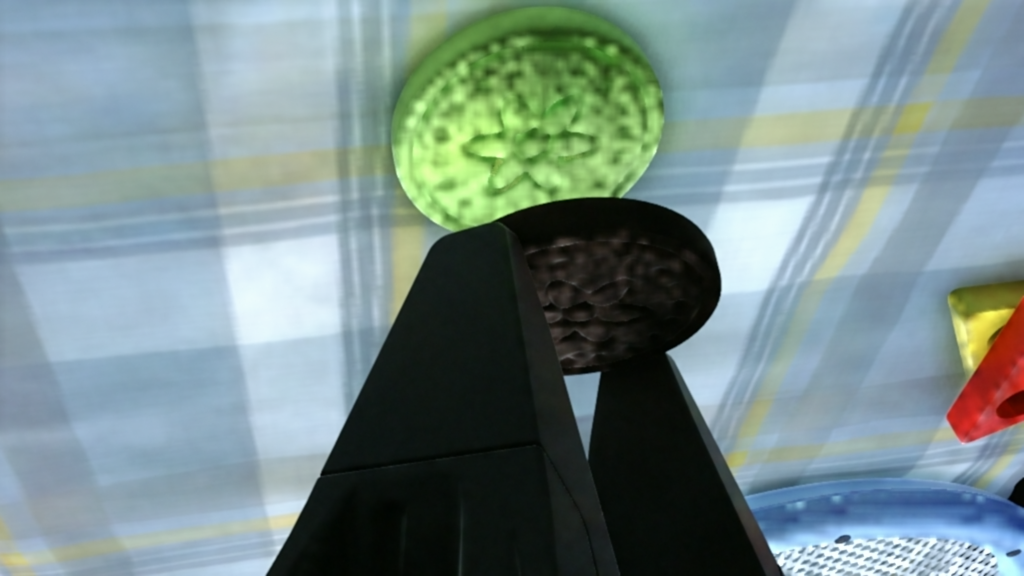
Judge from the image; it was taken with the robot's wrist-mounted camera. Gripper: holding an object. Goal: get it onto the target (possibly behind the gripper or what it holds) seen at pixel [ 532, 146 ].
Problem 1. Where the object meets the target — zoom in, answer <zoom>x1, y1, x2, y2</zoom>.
<zoom>270, 0, 790, 520</zoom>
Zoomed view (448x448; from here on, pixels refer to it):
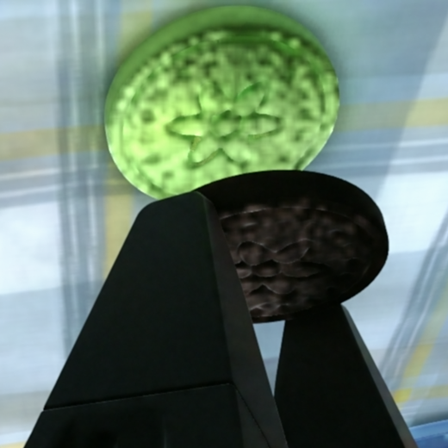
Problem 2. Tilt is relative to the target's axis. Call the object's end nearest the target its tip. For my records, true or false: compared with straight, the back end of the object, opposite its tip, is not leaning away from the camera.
False
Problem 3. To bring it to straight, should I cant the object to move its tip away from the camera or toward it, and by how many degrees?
Tip away from the camera, 11°
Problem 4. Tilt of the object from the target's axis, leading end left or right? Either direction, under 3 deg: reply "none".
right
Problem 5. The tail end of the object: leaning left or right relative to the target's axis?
left
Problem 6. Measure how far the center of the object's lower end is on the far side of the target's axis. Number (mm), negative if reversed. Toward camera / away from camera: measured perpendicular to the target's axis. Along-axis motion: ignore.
4
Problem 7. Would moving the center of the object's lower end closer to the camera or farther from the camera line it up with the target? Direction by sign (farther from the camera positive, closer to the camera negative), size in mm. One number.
-4
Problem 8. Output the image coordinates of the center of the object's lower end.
[263, 239]
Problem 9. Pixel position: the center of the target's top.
[226, 126]
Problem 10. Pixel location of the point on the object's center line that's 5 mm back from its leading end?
[268, 265]
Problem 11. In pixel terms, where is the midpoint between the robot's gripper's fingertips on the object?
[264, 261]
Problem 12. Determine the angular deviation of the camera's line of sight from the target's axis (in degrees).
41 deg
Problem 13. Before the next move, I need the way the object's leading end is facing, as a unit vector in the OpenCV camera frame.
[-0.12, -0.86, 0.49]
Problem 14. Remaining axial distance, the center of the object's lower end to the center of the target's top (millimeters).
26 mm
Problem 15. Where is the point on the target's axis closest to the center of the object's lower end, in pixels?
[259, 225]
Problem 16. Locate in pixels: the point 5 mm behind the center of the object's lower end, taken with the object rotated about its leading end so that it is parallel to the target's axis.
[270, 261]
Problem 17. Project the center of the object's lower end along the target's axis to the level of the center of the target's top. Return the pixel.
[231, 140]
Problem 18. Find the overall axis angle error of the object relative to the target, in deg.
13 deg
